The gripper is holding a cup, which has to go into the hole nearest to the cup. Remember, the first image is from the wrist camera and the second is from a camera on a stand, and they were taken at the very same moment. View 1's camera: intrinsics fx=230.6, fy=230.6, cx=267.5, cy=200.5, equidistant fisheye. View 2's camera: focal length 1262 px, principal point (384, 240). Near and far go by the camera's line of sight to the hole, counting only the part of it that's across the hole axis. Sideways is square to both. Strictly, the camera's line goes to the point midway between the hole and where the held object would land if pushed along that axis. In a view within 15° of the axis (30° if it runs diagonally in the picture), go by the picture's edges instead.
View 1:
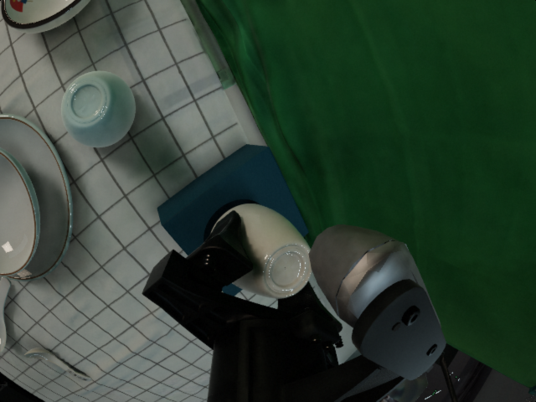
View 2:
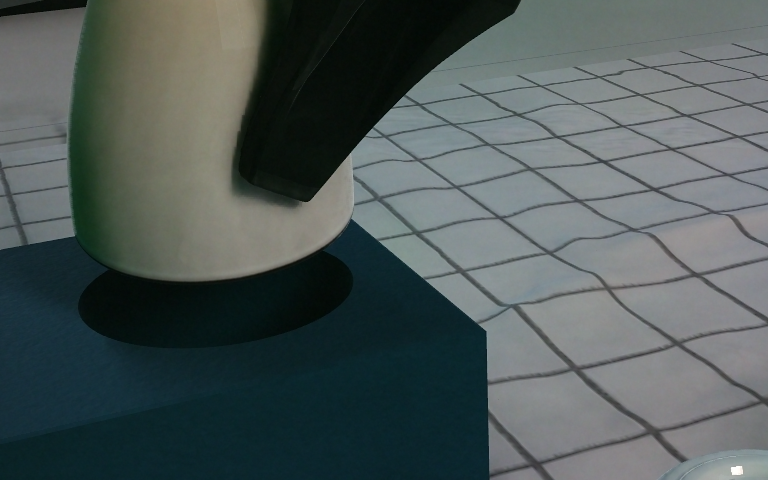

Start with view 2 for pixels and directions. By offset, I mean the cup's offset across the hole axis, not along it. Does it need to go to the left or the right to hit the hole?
left
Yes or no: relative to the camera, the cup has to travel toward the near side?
No
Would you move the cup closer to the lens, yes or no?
No
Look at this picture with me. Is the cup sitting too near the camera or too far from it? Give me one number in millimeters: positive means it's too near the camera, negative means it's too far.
+3 mm
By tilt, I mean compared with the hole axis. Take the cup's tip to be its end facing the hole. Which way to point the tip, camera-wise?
Toward the camera.
